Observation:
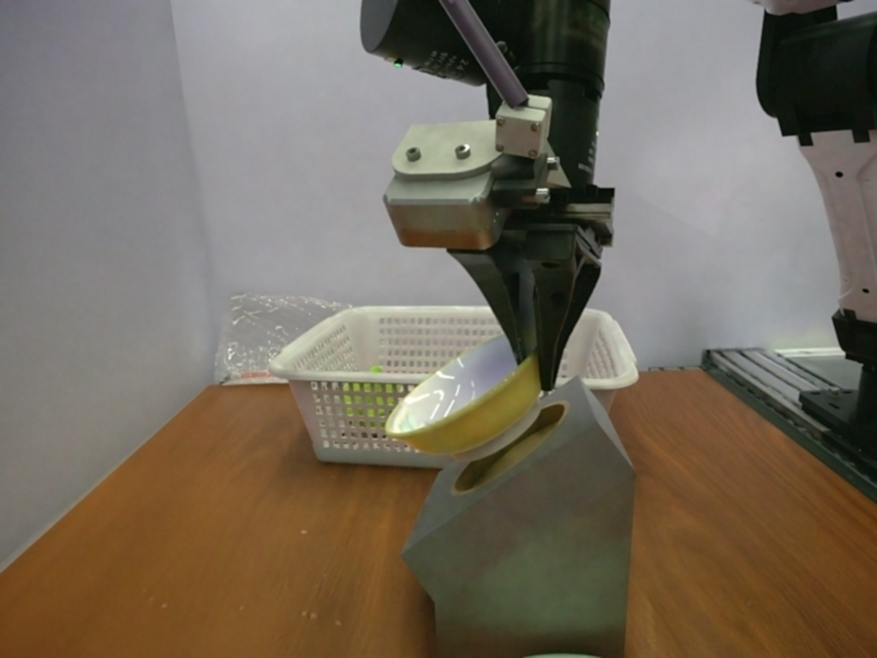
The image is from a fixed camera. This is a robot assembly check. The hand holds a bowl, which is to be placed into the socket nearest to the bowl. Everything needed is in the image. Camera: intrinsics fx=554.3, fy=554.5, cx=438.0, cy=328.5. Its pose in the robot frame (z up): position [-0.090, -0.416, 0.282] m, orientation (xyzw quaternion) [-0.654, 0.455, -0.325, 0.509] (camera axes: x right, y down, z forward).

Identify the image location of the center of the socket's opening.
(508, 446)

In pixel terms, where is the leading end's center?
(496, 428)

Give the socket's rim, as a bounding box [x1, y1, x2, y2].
[454, 404, 564, 491]

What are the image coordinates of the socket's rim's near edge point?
(519, 460)

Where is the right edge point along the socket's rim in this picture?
(562, 404)

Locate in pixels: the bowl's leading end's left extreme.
(453, 457)

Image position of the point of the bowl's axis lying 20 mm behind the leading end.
(480, 404)

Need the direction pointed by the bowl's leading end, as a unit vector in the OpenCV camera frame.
[0.54, 0.83, 0.16]

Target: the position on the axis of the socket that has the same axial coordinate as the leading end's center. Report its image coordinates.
(496, 430)

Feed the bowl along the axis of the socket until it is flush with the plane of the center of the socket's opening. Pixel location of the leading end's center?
(508, 444)

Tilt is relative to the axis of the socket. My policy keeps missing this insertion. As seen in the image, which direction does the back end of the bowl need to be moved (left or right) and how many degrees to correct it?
Left, 4 degrees

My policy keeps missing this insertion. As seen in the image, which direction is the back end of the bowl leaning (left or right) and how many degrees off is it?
Right, 4 degrees

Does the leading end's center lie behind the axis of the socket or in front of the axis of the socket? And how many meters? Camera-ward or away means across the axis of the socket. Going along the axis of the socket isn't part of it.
Unclear from this view: probably between 0.001 m in front and 0.012 m behind. I'd look again from closer, or from another side.

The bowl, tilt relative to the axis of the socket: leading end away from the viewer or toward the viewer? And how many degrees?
10° away

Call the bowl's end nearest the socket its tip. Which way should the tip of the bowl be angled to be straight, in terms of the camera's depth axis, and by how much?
Toward the camera, 10°

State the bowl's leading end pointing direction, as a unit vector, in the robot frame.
[0.12, -0.50, -0.86]

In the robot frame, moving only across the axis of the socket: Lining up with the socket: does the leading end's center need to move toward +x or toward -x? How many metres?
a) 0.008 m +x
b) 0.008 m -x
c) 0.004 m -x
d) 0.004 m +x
c

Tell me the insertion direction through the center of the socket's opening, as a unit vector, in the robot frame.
[0.00, -0.62, -0.78]

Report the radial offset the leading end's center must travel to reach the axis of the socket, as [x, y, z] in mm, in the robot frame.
[-3.8, -1.1, 0.8]
